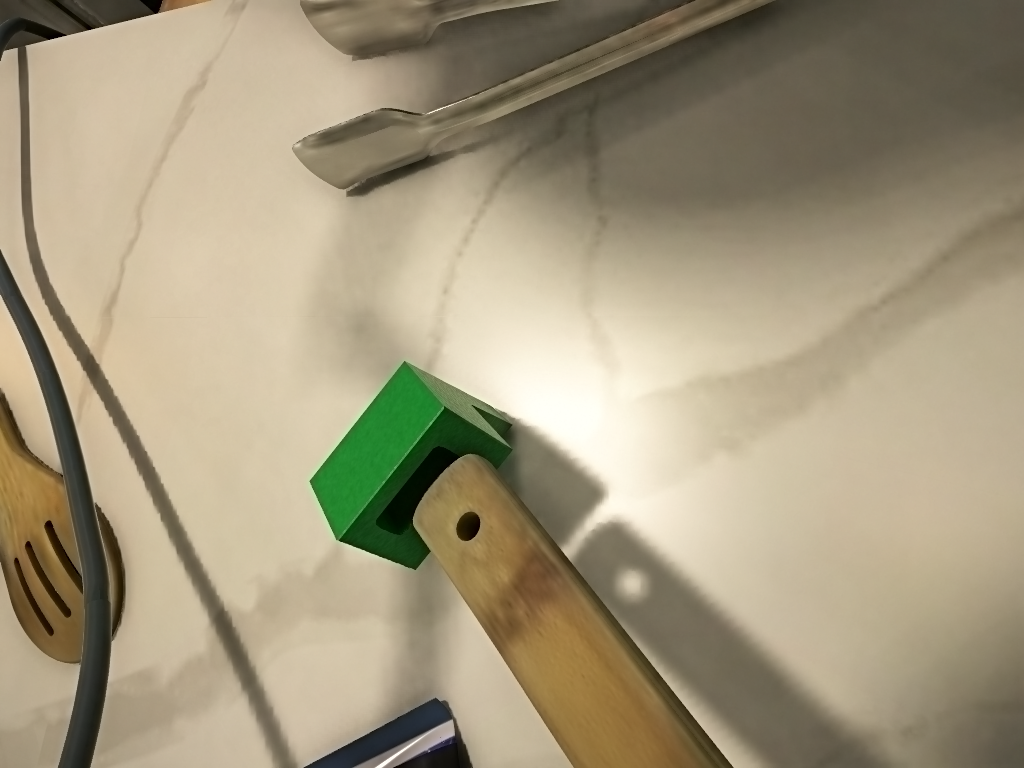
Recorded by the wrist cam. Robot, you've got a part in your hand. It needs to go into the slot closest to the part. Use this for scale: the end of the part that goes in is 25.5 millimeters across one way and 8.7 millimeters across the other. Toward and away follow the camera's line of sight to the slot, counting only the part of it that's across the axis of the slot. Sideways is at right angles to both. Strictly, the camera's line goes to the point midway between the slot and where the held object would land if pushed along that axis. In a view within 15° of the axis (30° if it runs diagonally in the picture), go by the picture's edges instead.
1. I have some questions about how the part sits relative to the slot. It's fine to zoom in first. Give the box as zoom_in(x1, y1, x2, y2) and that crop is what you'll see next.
zoom_in(240, 268, 740, 768)
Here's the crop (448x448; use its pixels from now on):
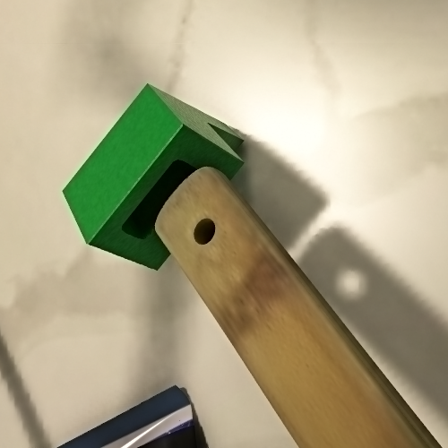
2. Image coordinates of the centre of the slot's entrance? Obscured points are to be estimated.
[160, 200]
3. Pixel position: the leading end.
[182, 193]
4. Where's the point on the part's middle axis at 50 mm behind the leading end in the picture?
[275, 319]
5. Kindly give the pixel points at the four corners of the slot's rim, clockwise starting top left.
[176, 157], [201, 171], [145, 241], [118, 230]
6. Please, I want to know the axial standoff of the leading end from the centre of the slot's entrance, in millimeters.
2.6 mm
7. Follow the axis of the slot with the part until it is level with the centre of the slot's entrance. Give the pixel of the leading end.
[178, 188]
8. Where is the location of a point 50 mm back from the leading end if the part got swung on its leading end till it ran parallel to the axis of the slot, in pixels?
[267, 310]
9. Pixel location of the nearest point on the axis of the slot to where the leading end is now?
[163, 205]
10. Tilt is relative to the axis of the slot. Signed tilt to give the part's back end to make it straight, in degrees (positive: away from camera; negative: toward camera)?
-6°
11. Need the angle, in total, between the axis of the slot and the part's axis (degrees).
6 deg
